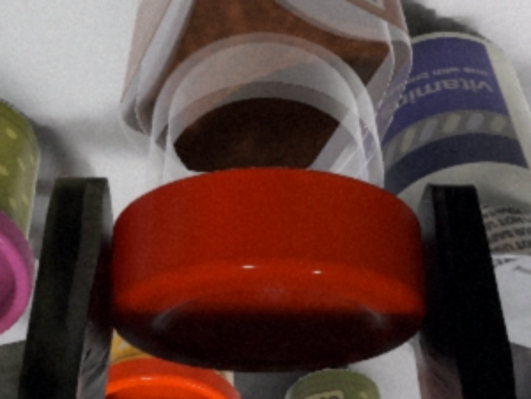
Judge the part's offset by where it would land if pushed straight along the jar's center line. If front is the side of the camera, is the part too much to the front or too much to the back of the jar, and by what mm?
Too much to the front, 3 mm.
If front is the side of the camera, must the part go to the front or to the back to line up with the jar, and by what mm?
To the back, 3 mm.
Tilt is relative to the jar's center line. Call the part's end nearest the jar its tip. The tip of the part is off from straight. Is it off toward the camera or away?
toward
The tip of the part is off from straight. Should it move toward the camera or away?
away
